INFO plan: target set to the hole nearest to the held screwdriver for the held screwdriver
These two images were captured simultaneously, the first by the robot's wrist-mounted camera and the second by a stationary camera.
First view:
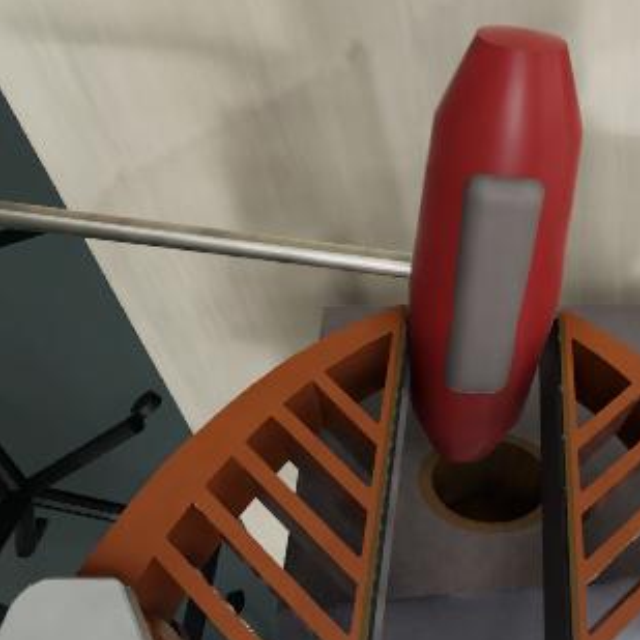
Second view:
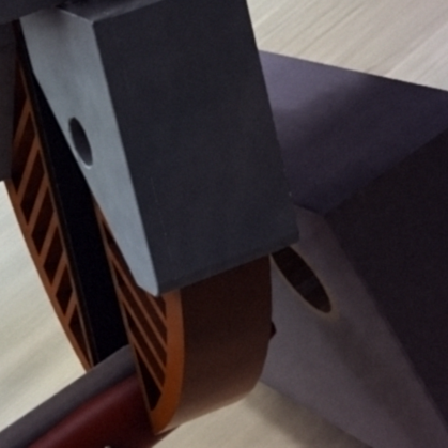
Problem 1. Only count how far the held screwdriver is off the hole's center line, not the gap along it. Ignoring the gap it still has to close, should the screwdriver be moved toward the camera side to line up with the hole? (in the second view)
No
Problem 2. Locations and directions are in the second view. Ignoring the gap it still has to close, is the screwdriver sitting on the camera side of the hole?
Yes
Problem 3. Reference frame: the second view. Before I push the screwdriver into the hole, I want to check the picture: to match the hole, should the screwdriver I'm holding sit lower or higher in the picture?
higher
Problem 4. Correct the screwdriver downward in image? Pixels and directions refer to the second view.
No
